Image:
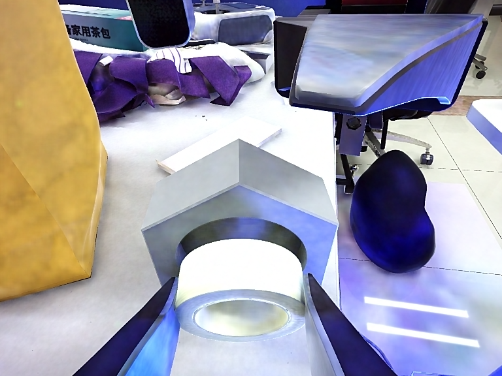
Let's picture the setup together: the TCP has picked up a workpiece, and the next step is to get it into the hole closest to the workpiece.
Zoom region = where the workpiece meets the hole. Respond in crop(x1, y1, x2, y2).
crop(100, 136, 340, 376)
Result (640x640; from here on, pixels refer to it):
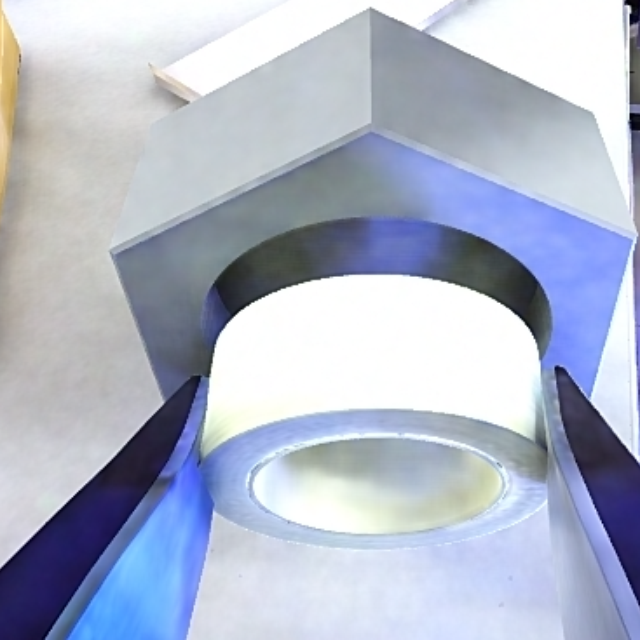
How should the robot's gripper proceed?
Tilt the workpiece's tail end 5 deg toward the camera, pivoting on its leading end. Then slide it straight in.
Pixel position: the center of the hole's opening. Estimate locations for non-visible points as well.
(379, 337)
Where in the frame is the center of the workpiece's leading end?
(378, 365)
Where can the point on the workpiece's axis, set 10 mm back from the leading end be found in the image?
(378, 433)
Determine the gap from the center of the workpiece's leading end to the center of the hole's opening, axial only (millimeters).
4.2 mm
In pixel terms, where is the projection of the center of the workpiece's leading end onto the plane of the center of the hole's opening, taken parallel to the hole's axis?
(377, 340)
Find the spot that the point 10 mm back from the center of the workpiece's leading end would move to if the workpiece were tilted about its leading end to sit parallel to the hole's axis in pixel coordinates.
(378, 429)
